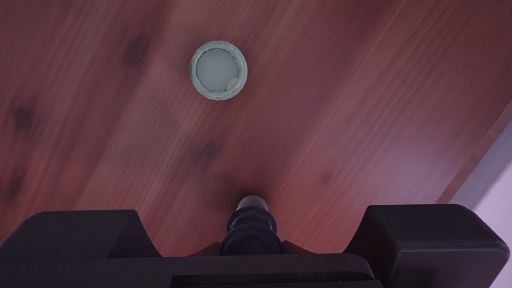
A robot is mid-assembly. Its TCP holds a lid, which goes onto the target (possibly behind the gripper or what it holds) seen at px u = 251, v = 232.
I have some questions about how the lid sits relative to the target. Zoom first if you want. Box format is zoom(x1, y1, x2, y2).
zoom(200, 138, 350, 288)
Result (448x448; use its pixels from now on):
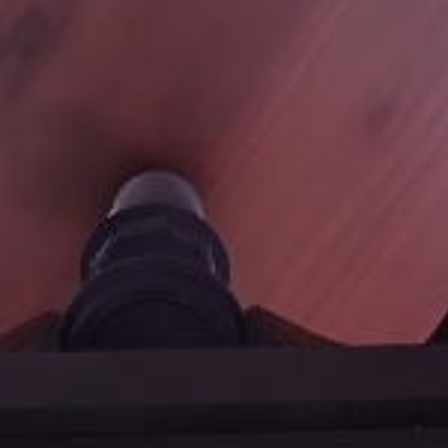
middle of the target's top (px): (155, 283)
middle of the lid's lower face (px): (153, 343)
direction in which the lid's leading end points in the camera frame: [-0.03, -0.19, 0.98]
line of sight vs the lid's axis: 33°
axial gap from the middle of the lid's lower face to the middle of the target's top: 3.45 cm
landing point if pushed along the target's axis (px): (157, 254)

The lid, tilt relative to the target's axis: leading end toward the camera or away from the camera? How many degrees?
0°

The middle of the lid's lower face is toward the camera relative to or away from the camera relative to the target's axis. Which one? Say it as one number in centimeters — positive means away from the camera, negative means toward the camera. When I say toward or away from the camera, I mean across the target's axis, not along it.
-0.71

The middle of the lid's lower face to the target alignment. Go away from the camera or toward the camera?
away
